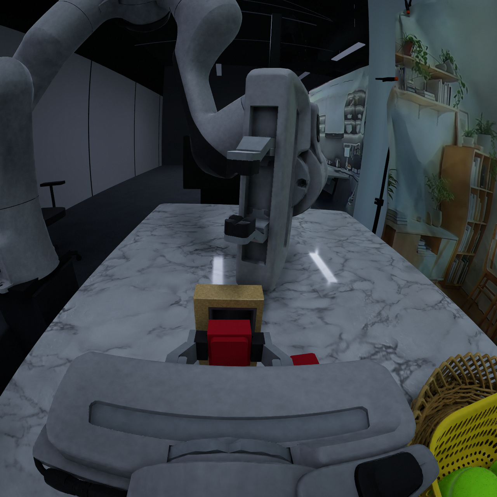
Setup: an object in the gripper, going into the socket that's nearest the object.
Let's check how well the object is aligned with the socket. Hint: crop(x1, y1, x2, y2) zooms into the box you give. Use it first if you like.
crop(170, 290, 270, 390)
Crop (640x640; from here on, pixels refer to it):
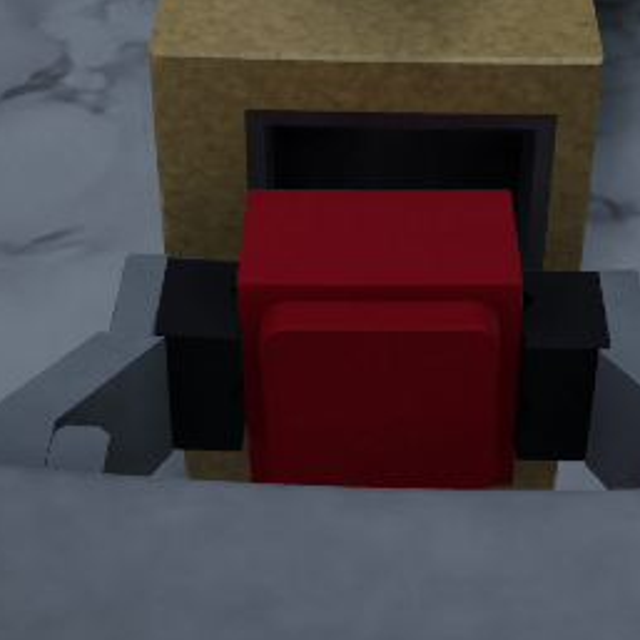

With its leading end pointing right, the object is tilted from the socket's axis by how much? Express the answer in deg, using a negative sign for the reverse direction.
0

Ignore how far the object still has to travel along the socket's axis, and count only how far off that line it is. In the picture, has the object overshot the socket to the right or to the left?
It has overshot to the left.

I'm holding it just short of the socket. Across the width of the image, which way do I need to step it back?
To the right.

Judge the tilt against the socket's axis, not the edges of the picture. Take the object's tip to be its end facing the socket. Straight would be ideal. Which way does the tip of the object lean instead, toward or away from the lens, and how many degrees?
Away from the lens, 6°

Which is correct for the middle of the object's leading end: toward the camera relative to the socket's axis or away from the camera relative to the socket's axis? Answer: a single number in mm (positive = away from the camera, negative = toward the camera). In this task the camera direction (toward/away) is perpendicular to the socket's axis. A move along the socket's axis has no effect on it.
0

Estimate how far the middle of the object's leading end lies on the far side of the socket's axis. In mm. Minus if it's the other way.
0

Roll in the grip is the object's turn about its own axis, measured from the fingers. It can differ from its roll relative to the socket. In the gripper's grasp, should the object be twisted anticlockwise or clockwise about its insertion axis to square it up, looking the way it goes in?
Clockwise
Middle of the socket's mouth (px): (398, 229)
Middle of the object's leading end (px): (380, 292)
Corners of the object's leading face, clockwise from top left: (247, 187), (511, 188), (503, 386), (259, 386)
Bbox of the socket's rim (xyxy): [264, 125, 537, 321]
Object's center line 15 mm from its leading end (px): (380, 368)
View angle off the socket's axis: 41°
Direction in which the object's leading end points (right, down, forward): [-0.07, -0.31, 0.95]
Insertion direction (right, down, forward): [-0.06, -0.41, 0.91]
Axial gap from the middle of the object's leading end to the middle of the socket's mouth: 12 mm
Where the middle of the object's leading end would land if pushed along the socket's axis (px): (380, 228)
